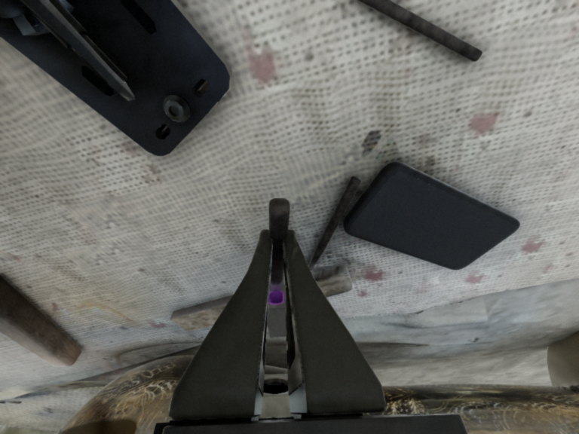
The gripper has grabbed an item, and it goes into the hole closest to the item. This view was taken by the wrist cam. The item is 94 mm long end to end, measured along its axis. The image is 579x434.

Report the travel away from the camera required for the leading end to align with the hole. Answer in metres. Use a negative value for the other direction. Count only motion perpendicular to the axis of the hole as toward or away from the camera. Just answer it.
-0.0028
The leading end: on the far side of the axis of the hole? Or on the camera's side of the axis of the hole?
far side
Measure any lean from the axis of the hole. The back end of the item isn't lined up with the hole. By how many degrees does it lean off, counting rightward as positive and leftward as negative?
+4°
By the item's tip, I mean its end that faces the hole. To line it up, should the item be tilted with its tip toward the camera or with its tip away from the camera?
Tilt it 13° with its tip toward the camera.
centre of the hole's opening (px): (276, 297)
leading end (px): (275, 290)
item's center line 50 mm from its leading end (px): (276, 256)
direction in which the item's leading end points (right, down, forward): [-0.06, 0.63, 0.77]
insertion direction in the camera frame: [0.04, 0.78, 0.63]
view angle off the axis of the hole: 32°
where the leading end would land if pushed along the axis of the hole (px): (276, 294)
